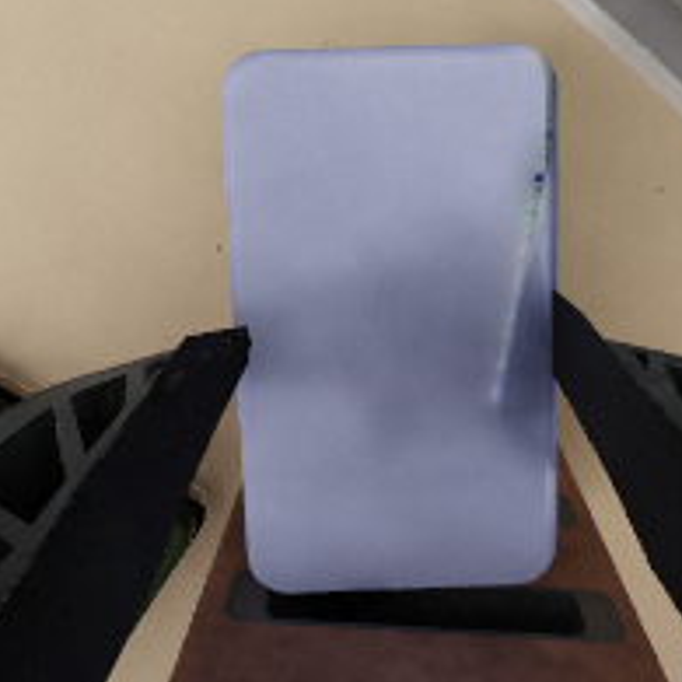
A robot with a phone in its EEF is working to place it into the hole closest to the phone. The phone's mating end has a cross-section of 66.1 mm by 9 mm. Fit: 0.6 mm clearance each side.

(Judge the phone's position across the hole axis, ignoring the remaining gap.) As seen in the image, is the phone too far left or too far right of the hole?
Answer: Too far left
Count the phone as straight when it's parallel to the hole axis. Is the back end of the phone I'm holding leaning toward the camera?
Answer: No.
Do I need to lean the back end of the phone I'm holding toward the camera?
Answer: Yes.
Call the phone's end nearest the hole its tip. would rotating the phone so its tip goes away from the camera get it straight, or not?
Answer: yes
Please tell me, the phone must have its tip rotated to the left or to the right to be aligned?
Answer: To the left.
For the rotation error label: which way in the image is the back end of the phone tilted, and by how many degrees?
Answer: Left, 5°
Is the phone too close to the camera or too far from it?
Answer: Too far
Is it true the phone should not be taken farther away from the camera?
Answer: Yes
